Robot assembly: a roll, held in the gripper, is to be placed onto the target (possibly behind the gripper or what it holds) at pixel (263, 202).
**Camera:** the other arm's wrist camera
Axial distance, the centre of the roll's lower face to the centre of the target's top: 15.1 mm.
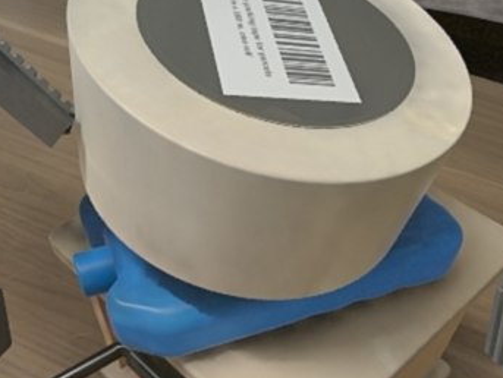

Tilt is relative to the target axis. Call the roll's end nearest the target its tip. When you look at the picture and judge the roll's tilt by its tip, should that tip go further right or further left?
The tip should go further right.

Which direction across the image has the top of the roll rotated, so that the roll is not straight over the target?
Right

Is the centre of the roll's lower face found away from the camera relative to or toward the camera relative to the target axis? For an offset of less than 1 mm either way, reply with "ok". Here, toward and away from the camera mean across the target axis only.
Away

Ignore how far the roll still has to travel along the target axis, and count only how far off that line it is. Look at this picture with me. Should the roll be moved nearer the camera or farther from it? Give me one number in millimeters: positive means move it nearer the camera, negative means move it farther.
+2.0 mm

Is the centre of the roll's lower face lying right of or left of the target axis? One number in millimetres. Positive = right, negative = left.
-6.0

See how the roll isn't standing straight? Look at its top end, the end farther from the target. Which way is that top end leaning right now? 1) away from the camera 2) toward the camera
2

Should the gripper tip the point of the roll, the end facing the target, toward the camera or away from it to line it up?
Toward the camera

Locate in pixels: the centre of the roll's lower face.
[248, 165]

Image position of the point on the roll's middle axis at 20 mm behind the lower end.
[259, 117]

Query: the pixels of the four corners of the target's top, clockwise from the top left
[76, 178], [366, 113], [465, 227], [120, 325]

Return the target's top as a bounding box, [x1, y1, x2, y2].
[76, 113, 465, 325]

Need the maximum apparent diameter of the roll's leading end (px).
329

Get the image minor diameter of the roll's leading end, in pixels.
225

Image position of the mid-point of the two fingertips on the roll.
[121, 63]

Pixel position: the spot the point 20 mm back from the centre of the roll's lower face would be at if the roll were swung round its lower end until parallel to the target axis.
[248, 114]

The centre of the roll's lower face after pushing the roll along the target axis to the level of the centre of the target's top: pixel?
[247, 198]
